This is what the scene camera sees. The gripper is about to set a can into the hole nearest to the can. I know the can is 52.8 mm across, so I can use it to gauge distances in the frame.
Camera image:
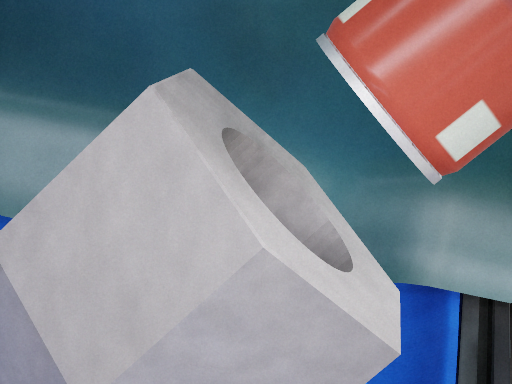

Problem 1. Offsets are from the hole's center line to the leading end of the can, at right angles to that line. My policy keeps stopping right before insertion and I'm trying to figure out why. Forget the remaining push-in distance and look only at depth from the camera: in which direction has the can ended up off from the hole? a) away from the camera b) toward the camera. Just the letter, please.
b
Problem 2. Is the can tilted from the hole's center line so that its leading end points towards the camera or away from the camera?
Towards
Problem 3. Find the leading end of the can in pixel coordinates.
(375, 111)
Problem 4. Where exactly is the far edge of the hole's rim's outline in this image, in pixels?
(301, 186)
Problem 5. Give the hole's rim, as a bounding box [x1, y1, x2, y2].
[221, 127, 352, 272]
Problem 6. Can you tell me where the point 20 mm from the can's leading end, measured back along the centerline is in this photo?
(433, 64)
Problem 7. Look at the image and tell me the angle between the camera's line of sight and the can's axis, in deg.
88
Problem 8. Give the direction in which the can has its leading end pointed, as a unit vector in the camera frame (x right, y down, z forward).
[-0.76, 0.62, 0.17]
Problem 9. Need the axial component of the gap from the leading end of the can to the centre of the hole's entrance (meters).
0.035
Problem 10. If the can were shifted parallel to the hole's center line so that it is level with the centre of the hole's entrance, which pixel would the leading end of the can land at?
(282, 195)
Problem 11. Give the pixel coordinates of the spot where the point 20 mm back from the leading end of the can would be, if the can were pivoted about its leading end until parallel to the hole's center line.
(431, 61)
